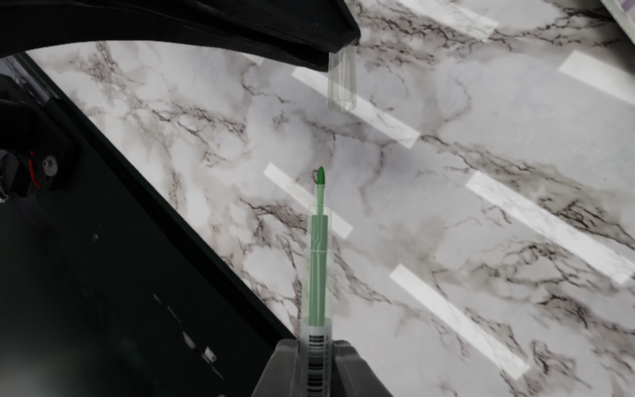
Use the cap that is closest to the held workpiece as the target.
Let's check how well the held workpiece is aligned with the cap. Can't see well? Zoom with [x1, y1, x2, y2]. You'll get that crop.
[200, 10, 450, 260]
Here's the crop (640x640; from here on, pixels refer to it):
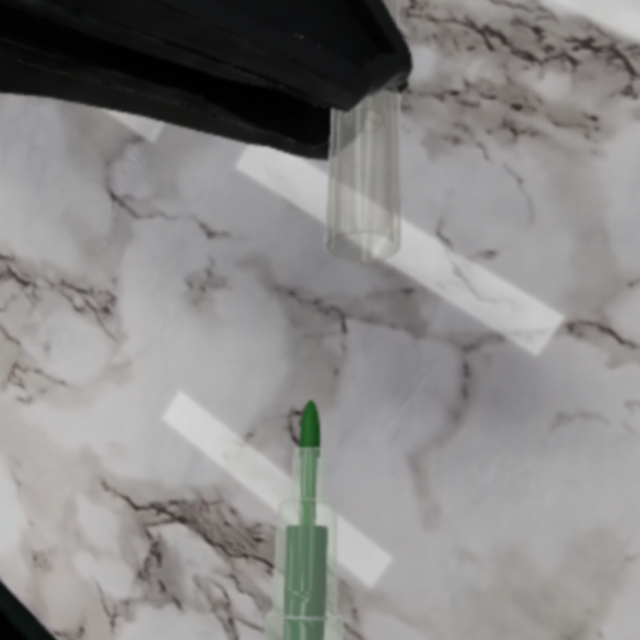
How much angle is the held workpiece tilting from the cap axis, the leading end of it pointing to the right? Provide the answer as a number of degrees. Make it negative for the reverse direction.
0.4
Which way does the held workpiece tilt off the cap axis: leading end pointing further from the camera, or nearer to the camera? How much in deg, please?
0.5 degrees nearer
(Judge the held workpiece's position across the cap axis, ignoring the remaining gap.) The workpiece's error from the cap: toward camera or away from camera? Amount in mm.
Toward camera, 6.6 mm.
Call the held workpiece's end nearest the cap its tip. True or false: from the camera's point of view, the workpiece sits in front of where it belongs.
True
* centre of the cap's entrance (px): (362, 247)
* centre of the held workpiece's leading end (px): (311, 400)
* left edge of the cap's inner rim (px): (332, 247)
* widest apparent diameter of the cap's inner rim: 61 px
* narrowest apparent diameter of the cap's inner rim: 27 px
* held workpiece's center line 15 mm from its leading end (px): (307, 518)
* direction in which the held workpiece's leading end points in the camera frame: [0.03, -0.99, 0.10]
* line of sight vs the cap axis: 65.4 degrees
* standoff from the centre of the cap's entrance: 23.2 mm
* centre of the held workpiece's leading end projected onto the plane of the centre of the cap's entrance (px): (315, 225)
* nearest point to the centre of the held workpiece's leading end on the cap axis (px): (360, 411)
